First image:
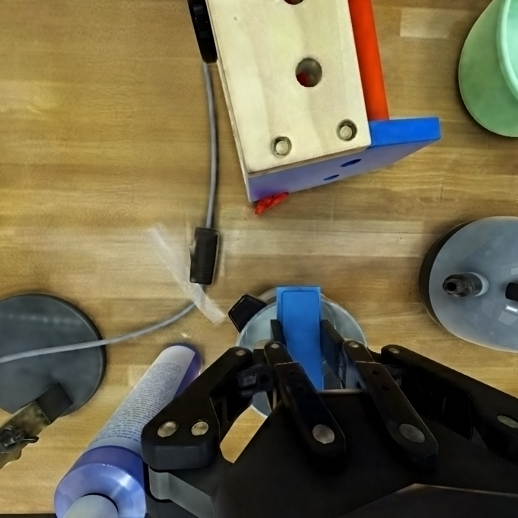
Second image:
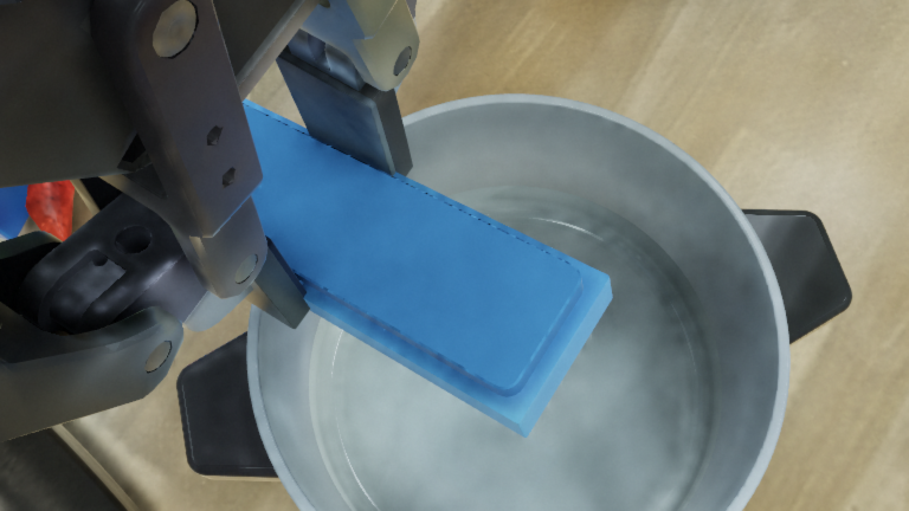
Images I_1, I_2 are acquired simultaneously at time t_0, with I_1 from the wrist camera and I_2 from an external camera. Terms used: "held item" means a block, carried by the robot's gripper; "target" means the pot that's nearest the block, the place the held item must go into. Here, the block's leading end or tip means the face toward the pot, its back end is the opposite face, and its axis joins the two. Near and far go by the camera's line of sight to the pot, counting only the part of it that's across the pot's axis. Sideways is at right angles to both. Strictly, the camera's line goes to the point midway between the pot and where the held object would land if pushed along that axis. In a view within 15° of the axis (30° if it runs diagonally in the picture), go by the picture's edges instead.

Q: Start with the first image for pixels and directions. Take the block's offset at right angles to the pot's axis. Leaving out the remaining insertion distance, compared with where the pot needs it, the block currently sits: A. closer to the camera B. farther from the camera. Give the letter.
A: A
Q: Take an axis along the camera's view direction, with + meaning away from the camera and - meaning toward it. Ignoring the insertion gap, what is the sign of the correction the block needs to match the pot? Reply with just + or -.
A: +
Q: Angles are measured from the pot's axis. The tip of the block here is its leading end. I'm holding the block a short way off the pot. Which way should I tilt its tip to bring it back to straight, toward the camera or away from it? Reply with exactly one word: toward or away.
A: toward
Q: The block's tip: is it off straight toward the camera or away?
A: Away, by 10°.
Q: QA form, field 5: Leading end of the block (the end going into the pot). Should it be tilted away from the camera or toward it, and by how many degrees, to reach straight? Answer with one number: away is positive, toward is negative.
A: -10°
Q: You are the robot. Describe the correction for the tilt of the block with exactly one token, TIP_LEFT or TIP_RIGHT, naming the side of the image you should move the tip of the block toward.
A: TIP_RIGHT
